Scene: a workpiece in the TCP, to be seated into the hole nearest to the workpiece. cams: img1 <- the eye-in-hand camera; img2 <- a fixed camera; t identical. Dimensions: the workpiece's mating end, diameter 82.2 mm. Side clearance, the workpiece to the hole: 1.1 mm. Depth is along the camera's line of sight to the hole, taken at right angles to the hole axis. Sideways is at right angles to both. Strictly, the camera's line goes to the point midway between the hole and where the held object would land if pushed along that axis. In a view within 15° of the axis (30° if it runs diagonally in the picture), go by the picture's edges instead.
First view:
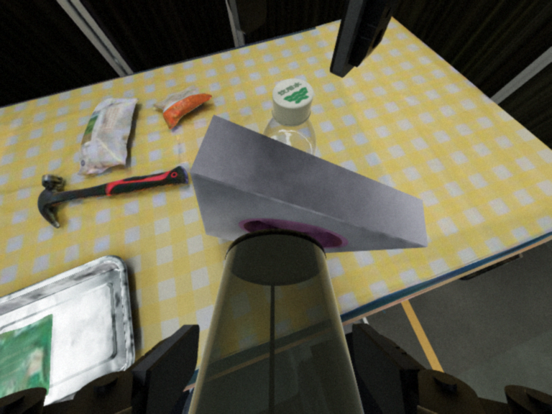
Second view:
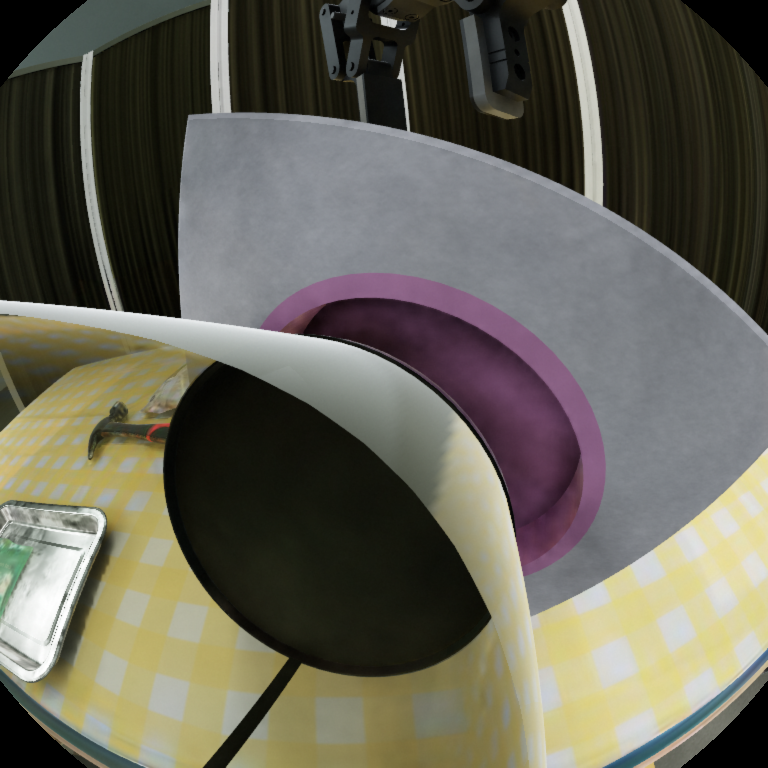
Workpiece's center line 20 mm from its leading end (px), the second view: [256, 586]
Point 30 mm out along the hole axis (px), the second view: [324, 580]
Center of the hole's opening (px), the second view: [393, 477]
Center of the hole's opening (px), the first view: [291, 236]
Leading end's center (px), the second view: [309, 534]
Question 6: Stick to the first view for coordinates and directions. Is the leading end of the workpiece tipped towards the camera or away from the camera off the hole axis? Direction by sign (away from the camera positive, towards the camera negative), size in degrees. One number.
26.6
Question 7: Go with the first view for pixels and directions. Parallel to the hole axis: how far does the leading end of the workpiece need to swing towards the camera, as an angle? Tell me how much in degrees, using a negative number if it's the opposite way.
26.6
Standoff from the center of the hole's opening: 21.6 mm
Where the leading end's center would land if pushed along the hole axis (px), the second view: [359, 470]
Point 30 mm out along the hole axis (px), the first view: [285, 272]
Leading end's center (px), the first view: [275, 259]
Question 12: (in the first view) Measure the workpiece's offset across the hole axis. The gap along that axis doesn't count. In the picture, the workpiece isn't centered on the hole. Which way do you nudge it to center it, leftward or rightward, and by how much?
Rightward, 9.6 mm
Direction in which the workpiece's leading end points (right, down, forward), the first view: [0.00, -0.68, 0.73]
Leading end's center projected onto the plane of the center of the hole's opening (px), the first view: [280, 234]
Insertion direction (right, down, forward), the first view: [0.18, -0.92, 0.35]
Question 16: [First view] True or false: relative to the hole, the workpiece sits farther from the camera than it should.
True
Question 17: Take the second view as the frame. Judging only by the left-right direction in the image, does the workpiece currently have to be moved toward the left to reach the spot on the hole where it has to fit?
No
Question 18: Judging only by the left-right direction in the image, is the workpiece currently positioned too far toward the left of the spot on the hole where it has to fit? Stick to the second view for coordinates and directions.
Yes
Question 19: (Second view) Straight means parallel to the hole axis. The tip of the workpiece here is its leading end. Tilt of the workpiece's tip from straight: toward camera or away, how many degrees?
Away, 28.2°
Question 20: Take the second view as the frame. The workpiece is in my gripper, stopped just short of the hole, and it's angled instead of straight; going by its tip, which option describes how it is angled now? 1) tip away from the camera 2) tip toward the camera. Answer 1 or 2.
1
